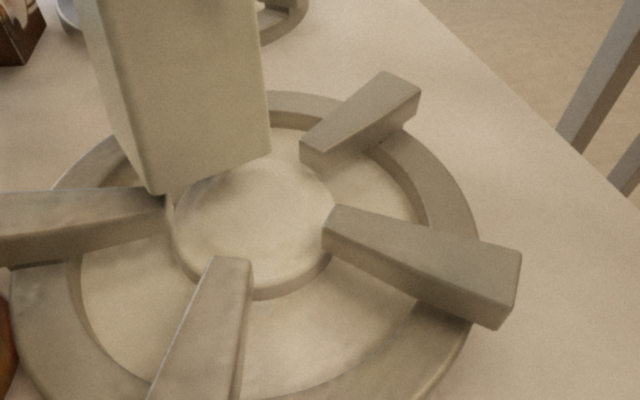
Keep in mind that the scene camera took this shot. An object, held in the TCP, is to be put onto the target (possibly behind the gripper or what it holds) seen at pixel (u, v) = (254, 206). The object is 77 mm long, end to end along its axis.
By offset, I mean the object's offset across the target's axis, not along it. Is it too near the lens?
No
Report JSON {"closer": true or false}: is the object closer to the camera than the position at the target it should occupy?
{"closer": false}
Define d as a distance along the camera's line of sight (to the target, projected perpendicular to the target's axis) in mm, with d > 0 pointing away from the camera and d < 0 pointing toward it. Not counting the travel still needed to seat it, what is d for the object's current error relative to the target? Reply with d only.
13.6
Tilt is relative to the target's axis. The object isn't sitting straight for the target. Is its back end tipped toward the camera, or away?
Away
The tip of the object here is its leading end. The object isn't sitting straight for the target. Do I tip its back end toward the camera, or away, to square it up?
Toward
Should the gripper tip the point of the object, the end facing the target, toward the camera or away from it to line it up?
Away from it
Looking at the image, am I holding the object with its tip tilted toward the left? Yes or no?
Yes
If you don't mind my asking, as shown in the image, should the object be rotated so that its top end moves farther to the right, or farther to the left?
Its top end should move 2° farther to the left.
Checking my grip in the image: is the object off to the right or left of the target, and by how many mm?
Left, 13.5 mm
